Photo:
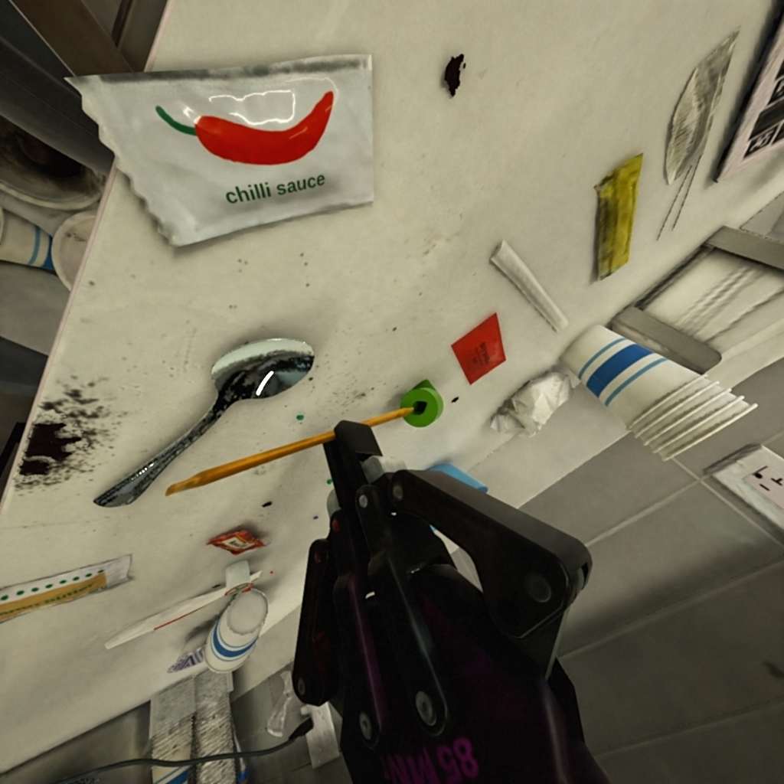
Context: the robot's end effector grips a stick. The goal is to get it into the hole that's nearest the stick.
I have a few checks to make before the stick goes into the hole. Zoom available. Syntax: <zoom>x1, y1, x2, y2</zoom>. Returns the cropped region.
<zoom>340, 360, 440, 460</zoom>
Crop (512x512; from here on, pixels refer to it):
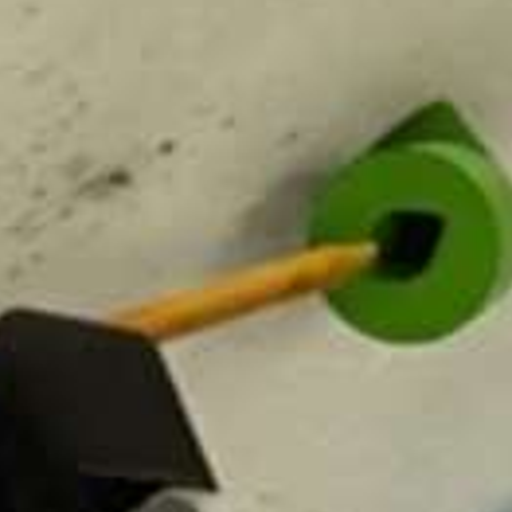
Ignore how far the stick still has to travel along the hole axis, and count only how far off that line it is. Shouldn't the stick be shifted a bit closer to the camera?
Yes
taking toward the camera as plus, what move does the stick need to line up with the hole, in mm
+5.0 mm
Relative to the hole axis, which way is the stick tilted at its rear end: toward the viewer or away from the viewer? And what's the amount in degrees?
10° away
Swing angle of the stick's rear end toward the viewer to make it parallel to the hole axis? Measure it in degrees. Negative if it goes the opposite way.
10
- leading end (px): [354, 258]
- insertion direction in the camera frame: [0.34, -0.03, 0.94]
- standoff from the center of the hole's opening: 10.7 mm
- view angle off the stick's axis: 27°
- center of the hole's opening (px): [401, 246]
